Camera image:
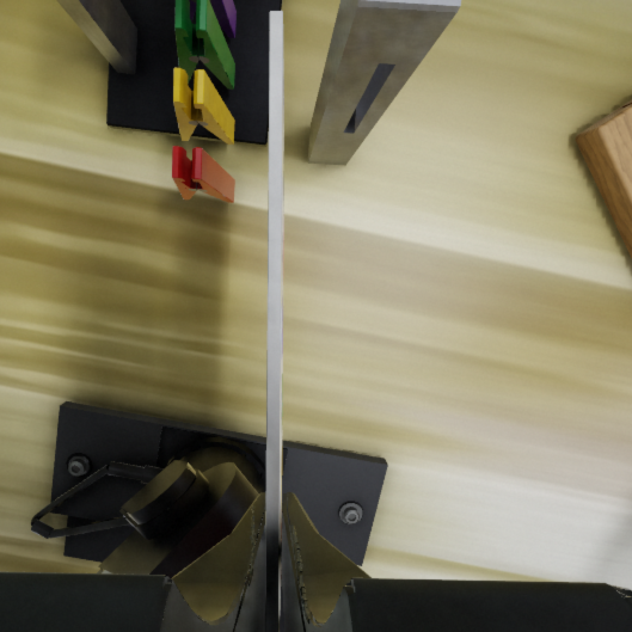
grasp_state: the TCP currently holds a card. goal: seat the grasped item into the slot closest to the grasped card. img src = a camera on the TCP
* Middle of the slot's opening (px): (363, 105)
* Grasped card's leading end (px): (278, 106)
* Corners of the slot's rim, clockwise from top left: (379, 63), (395, 64), (353, 133), (343, 132)
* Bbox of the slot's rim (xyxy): [343, 63, 395, 133]
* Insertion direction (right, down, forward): [0.06, -0.97, -0.23]
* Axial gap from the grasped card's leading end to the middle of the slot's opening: 11 mm
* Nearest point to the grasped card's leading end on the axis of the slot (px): (360, 138)
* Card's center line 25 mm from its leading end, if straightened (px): (273, 195)
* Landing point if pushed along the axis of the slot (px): (281, 66)
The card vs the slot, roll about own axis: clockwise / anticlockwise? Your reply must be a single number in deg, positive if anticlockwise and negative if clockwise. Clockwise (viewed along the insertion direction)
1
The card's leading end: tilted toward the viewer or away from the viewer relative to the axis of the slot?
Away
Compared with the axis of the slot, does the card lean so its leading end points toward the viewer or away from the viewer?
Away
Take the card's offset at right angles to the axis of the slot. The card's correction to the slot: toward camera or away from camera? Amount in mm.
Away from camera, 36 mm.
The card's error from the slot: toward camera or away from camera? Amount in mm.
Toward camera, 36 mm.
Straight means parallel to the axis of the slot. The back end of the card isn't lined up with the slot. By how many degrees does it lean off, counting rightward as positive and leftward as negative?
+4°
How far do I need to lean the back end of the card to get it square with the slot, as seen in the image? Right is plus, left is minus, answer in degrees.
-4°
